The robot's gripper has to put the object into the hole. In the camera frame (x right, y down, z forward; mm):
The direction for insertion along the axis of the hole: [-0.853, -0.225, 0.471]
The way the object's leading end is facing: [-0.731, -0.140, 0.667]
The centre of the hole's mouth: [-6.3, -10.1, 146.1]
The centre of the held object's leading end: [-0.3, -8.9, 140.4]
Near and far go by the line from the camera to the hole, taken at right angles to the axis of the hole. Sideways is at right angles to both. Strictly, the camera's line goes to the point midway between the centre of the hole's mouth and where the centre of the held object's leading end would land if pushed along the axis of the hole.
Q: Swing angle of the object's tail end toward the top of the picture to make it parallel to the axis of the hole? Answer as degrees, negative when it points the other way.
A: -4

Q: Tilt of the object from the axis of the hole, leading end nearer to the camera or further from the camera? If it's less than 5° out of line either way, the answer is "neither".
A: Further

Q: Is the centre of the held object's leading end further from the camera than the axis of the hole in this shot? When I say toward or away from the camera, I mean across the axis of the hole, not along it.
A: No

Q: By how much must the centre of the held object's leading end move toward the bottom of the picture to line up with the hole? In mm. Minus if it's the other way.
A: 0.5
